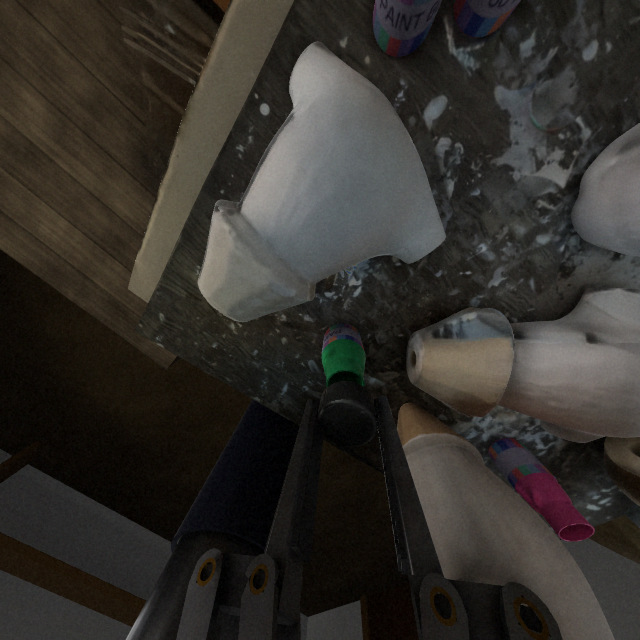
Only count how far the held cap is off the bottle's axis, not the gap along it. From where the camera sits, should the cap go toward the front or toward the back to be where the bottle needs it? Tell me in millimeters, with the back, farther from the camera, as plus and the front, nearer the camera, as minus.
-2.2 mm
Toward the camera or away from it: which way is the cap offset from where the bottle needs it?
Away
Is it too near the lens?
No
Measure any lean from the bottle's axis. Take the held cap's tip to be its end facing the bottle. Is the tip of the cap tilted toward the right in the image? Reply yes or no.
yes
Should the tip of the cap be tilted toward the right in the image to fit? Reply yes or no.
no
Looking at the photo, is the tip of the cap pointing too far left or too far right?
It's pointing too far right.
